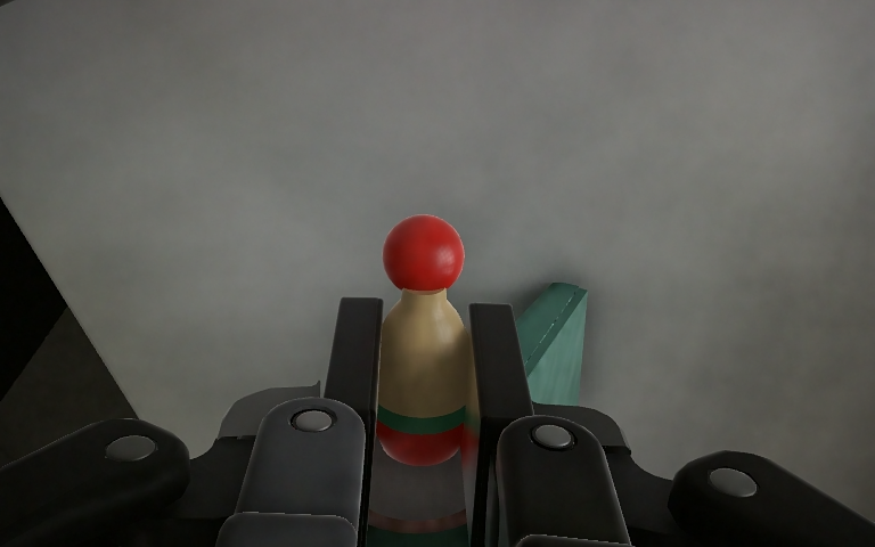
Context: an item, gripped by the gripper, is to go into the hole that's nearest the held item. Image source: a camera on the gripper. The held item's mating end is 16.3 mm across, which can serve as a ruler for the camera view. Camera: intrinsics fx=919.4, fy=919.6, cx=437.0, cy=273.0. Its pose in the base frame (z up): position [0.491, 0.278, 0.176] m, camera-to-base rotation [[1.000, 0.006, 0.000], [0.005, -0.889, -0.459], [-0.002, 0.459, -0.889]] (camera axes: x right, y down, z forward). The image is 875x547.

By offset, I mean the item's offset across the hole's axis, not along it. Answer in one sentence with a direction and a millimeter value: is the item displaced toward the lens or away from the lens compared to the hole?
It is displaced 6.1 mm away from the lens.
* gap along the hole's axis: 0.3 mm
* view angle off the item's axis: 52.2°
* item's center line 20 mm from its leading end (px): [423, 337]
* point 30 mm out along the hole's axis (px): [415, 300]
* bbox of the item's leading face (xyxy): [379, 419, 461, 471]
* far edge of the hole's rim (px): [417, 426]
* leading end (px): [420, 444]
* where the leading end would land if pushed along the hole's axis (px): [420, 445]
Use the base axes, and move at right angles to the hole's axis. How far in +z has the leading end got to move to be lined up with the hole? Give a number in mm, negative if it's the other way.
6.1
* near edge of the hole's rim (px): [418, 520]
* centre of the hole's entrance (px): [417, 470]
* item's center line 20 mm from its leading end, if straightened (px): [419, 337]
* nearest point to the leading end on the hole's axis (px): [417, 469]
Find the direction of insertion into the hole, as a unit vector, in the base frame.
[0.01, -1.00, 0.00]
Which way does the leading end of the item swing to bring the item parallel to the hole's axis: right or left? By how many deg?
right, 1.5°
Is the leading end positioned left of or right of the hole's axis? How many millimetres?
right, 0.5 mm
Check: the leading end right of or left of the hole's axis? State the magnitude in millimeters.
right, 0.5 mm
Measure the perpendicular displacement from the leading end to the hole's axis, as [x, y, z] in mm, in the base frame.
[-0.3, 0.0, 6.1]
